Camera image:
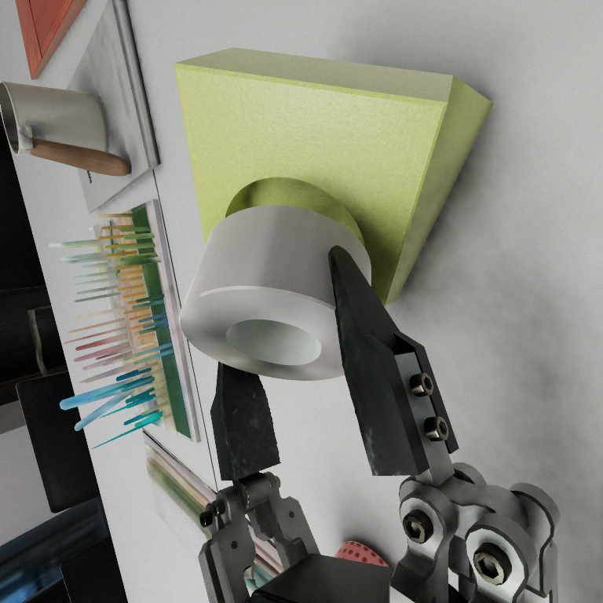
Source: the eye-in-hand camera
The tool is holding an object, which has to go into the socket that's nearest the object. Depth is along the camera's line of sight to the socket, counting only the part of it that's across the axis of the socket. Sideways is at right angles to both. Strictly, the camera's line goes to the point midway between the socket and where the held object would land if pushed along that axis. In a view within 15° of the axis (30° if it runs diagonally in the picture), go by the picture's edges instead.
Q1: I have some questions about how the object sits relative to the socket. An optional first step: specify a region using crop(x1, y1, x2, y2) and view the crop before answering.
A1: crop(140, 20, 470, 350)
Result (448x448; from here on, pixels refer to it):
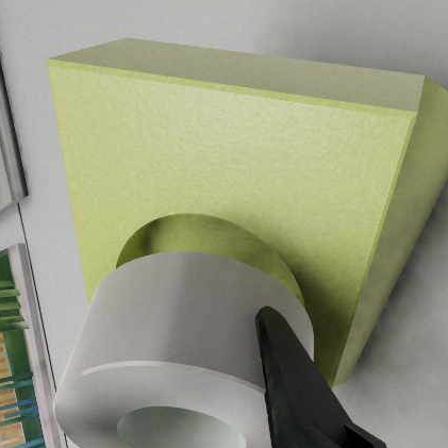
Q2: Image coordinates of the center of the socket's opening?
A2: [205, 314]
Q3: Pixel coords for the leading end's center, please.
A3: [200, 338]
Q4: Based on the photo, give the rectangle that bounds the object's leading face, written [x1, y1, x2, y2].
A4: [90, 250, 313, 397]
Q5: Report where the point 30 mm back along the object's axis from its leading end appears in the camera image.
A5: [183, 431]
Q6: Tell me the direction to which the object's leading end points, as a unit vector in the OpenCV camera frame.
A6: [0.12, -0.82, 0.55]
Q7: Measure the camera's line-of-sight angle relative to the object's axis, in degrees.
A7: 51.4°
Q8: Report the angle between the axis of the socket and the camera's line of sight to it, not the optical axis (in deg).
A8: 40.1°
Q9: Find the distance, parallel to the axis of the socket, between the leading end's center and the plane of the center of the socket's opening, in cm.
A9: 1.5 cm
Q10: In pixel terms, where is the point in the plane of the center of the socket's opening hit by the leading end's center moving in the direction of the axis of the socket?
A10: [219, 309]
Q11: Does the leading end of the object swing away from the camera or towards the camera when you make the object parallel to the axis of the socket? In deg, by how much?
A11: away, 6.1°
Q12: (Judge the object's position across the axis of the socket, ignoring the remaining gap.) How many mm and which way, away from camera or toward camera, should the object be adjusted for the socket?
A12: 5 mm away from the camera.
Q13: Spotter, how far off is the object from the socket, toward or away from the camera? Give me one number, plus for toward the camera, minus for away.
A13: +5 mm
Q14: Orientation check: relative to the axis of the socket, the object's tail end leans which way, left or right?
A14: right
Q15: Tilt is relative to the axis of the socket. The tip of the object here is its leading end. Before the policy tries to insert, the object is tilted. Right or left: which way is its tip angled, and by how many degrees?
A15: Left, 17.2 degrees
